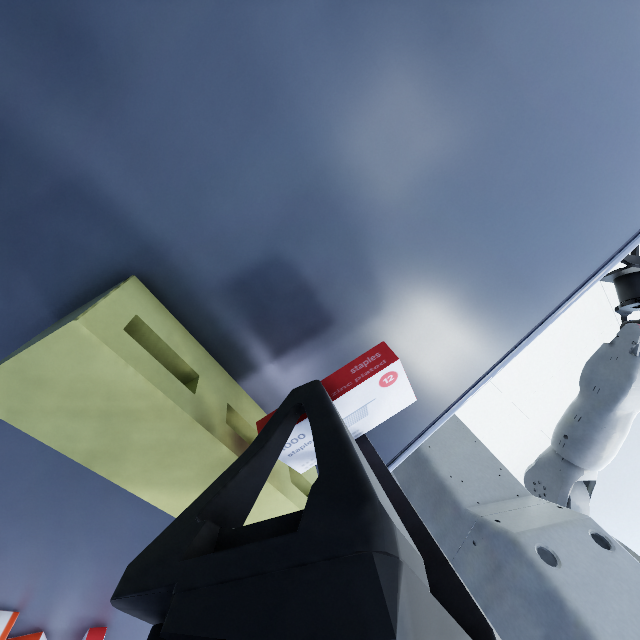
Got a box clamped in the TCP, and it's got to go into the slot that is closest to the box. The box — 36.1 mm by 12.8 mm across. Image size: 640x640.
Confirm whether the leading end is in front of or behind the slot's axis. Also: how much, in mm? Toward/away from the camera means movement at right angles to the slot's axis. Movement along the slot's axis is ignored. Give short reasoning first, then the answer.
Leading end at (279, 449), slot at (249, 433)
Gap along the axis ≈ 12.0 mm
Pushed straight in, it lands at (257, 462)
Its miss has a component of 5.1 px toward the viewer
Scale that way ≈ 0.91 px/mm
Offset = 5.1 / 0.91 = 5.6 mm
Answer: 5.6 mm in front

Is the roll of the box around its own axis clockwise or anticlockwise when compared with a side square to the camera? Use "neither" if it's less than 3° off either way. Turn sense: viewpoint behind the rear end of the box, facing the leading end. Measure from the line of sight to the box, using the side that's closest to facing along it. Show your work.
Across its leading end, its midline runs from (276, 437) to (282, 462)
Square to the camera, that would run from (272, 436) to (285, 462)
So it's rolled about 33° clockwise
Answer: clockwise

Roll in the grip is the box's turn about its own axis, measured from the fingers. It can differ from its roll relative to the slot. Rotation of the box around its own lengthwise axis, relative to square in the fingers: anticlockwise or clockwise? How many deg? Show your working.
Across its leading end, its midline runs from (276, 437) to (282, 462)
Square in the fingers, that would run from (278, 439) to (280, 460)
So it's rolled about 15° anticlockwise
Answer: 15° anticlockwise

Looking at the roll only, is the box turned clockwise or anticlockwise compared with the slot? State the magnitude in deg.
10° anticlockwise

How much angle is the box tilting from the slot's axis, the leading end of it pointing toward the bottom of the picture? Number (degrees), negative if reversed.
1
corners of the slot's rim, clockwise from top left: (227, 402), (268, 442), (270, 464), (225, 423)
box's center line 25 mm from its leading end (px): (324, 420)
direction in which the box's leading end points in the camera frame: [-0.84, 0.54, 0.00]
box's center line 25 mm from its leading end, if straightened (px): (325, 421)
